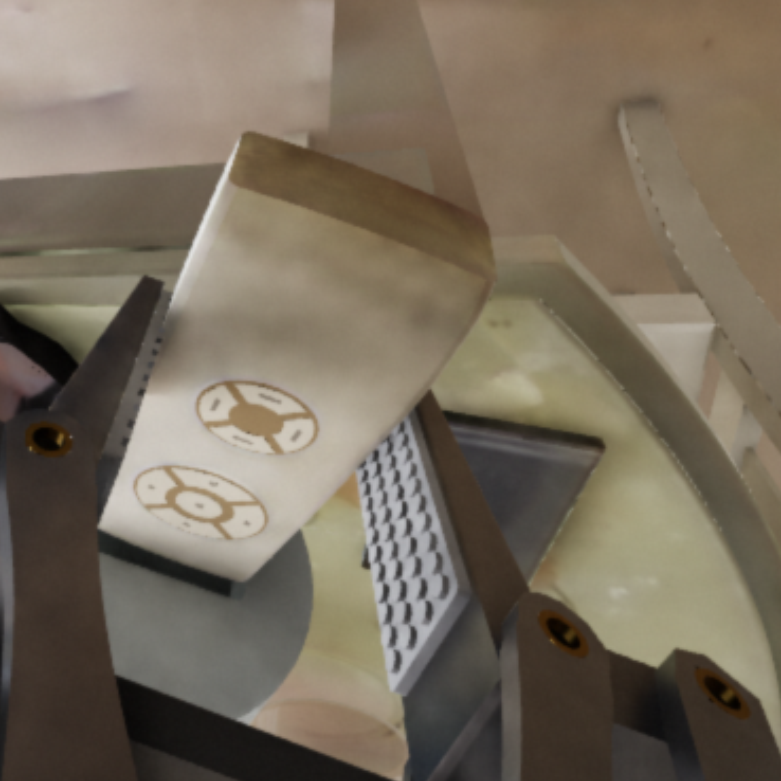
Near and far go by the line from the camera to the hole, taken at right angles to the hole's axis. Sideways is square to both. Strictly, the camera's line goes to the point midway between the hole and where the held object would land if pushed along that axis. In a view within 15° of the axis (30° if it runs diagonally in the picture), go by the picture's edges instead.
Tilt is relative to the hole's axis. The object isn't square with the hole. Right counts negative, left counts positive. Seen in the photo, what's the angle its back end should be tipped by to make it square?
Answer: 3°
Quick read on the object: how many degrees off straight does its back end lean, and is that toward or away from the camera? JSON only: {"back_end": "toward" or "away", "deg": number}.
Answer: {"back_end": "toward", "deg": 6}
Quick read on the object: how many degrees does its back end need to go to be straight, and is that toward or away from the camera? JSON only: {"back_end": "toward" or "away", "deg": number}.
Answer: {"back_end": "away", "deg": 6}
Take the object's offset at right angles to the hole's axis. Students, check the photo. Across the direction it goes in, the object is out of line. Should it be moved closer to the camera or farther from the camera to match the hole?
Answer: Closer
